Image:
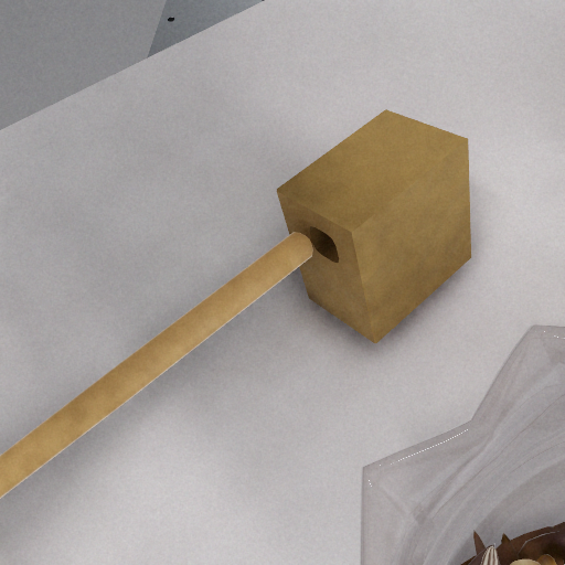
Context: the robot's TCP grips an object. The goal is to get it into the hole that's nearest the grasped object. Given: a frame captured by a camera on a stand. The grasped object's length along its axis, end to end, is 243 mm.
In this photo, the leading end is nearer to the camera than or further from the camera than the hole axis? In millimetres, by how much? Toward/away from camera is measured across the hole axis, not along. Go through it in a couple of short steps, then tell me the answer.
Leading end at (305, 242), hole at (324, 244)
Gap along the axis ≈ 2.2 mm
Pushed straight in, it lands at (311, 237)
Its miss has a component of 5.6 px further from the camera
Scale that way ≈ 1.54 px/mm
Offset = 5.6 / 1.54 = 3.6 mm
=> Further, 3.6 mm
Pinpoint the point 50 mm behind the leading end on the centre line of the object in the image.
(154, 358)
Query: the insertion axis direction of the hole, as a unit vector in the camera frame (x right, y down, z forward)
[0.74, -0.59, 0.33]
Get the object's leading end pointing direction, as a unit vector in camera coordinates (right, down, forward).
[0.74, -0.58, 0.34]
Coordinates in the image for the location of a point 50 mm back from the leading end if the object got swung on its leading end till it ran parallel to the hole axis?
(155, 359)
